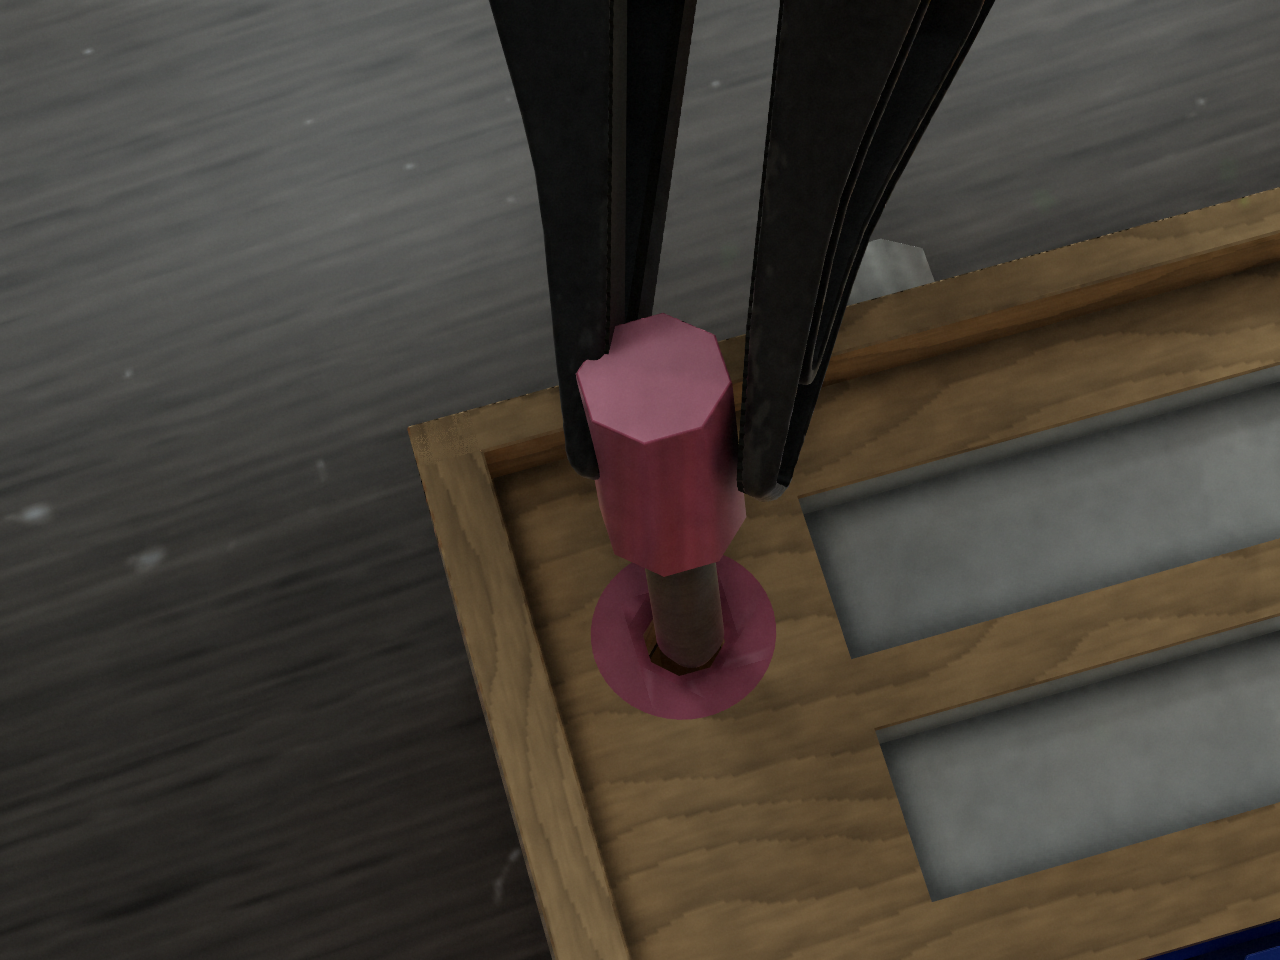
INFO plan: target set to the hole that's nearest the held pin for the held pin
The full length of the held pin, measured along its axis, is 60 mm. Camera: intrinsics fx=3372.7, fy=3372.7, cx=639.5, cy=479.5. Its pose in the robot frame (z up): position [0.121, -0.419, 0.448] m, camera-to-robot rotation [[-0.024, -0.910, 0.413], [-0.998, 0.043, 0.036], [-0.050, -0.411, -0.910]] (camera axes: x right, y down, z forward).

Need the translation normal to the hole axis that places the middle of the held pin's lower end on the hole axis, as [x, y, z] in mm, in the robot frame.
[2.6, 1.0, 0.0]
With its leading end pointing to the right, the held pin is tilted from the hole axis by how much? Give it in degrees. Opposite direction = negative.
1
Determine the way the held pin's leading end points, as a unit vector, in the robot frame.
[-0.11, -0.03, -0.99]
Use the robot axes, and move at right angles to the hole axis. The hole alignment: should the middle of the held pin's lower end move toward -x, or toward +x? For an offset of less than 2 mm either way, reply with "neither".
+x
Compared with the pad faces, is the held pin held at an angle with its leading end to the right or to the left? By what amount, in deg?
0°
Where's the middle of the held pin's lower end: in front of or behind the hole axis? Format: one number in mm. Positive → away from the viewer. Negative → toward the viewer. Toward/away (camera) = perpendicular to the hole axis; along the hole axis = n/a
-3
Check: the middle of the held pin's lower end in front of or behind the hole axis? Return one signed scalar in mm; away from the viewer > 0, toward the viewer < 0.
-3
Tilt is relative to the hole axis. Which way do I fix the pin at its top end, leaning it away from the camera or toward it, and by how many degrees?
Toward the camera, 6°
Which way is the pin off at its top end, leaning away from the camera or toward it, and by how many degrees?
Away from the camera, 6°
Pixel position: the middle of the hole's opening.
(683, 632)
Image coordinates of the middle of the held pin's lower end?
(692, 649)
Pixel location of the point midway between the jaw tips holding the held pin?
(660, 479)
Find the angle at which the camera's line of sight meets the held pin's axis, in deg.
28
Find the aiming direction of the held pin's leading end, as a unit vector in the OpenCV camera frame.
[0.08, 0.51, 0.86]
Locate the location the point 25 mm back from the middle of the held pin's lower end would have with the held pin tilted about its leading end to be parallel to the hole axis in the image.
(684, 567)
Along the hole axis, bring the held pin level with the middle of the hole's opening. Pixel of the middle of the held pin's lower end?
(692, 652)
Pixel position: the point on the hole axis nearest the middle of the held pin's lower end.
(682, 628)
